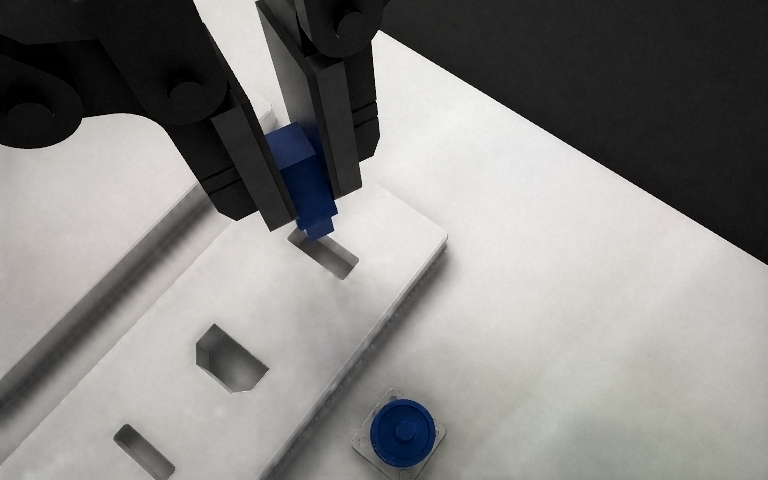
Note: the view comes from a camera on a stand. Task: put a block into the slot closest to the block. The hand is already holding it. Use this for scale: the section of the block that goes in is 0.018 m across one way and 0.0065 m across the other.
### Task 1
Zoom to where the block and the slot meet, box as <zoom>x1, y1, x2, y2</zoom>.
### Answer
<zoom>200, 110, 420, 330</zoom>
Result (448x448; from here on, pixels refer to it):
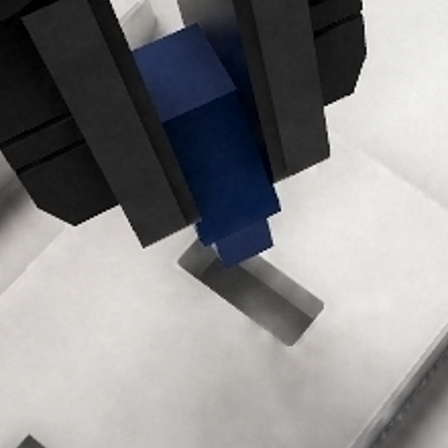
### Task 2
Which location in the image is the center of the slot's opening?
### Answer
(250, 283)
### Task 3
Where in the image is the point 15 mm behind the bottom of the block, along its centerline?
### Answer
(196, 132)
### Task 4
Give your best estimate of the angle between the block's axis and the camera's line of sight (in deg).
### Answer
31 degrees
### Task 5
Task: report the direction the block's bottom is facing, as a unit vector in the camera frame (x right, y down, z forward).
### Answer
[0.03, 0.43, 0.90]
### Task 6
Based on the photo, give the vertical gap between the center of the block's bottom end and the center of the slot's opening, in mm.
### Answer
14.6 mm
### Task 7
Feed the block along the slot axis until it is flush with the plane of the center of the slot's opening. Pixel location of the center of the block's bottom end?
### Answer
(230, 246)
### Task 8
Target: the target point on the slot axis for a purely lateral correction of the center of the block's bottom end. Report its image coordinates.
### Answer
(239, 239)
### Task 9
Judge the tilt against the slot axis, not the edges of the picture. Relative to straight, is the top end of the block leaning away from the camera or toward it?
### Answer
It leans 4 degrees away from the camera.
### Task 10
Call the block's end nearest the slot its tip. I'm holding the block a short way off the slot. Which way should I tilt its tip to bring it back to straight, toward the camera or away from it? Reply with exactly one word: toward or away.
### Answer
away
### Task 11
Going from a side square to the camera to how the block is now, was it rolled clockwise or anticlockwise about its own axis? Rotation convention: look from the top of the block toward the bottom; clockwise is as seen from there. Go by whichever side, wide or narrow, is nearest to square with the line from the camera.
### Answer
anticlockwise
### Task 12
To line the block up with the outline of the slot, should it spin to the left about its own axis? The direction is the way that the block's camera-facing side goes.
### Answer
no
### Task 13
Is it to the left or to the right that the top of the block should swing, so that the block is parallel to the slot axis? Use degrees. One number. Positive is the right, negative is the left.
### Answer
1
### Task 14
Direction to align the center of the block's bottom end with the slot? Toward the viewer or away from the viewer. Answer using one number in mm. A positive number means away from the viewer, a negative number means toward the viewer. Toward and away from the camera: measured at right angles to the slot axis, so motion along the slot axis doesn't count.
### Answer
-5.9
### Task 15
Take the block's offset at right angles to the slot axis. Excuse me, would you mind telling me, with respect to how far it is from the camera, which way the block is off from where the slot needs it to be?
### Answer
Too far from the camera
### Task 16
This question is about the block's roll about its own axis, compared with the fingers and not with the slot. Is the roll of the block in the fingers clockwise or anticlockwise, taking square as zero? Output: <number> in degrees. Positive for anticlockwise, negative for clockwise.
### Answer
-1
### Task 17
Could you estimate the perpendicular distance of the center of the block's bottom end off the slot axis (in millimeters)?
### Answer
6.0 mm
